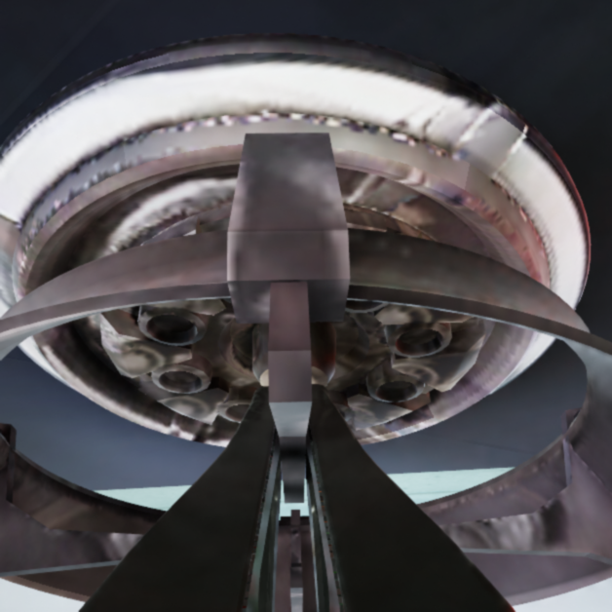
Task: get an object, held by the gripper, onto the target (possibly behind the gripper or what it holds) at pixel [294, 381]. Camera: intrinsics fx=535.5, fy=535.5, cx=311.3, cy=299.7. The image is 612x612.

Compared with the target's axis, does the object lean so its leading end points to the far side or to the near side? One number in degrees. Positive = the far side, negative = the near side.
1
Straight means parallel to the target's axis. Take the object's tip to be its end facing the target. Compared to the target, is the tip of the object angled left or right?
Left.
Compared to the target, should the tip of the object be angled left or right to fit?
Right.
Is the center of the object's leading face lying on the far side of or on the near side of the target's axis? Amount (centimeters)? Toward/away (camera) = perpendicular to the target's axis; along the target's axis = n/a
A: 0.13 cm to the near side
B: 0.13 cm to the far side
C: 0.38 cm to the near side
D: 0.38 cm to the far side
D
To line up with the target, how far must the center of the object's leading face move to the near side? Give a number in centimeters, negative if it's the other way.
0.38
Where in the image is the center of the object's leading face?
(293, 415)
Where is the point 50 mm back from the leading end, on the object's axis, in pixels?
(295, 559)
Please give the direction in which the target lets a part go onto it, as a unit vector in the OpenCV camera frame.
[-0.01, -0.78, 0.62]
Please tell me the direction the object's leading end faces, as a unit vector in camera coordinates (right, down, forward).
[-0.04, -0.78, 0.63]
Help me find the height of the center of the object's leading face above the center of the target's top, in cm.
1.21 cm
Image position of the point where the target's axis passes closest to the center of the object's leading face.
(293, 410)
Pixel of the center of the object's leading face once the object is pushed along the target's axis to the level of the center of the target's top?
(293, 386)
